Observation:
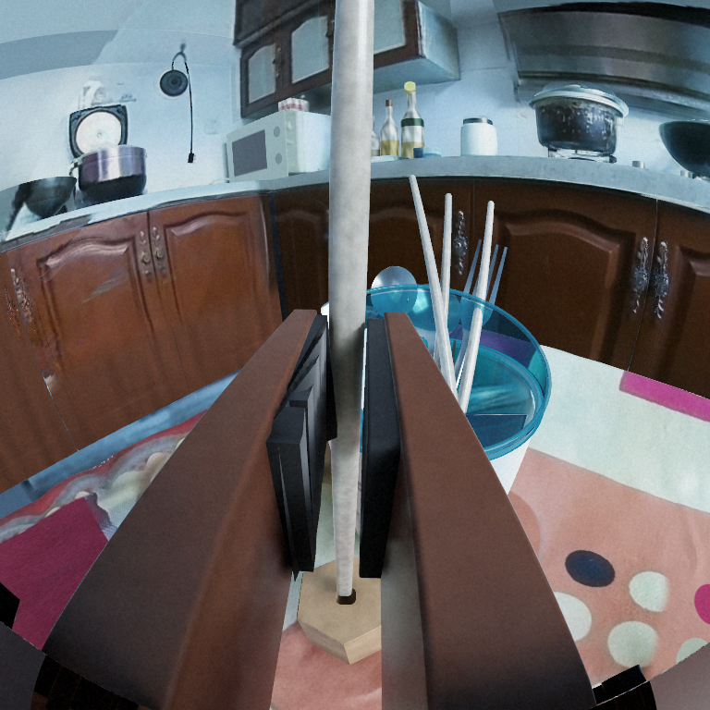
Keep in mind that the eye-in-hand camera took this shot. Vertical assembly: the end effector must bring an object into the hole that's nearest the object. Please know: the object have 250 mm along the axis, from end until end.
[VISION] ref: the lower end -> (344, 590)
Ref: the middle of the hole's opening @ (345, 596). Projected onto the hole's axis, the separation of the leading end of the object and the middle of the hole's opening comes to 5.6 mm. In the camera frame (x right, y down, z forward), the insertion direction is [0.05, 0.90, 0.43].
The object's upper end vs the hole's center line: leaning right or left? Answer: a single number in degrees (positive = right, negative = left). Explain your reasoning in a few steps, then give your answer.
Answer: Lower end at (344, 590)
50 mm back along its center line: (344, 544)
If it were straight, that would be at (334, 531)
The difference has a component of 8.2 px right
At about 2.85 px/mm, that's 8.2 / 2.85 = 2.9 mm
Its upper end leans asin(2.9 / 50) = 3° that way, so its lower end points left
Final answer: +3
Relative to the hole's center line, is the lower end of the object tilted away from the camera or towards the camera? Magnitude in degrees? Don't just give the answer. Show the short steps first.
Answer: If it were straight, the object would be seen about 26° from end-on
It's seen about 19° from end-on
Its upper end leans 26 - 19 = 7° towards the camera, so its lower end points away from the camera
Final answer: 7° away
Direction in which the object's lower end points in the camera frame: [-0.03, 0.85, 0.52]
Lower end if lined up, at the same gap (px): (345, 591)
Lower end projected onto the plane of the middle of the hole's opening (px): (345, 594)
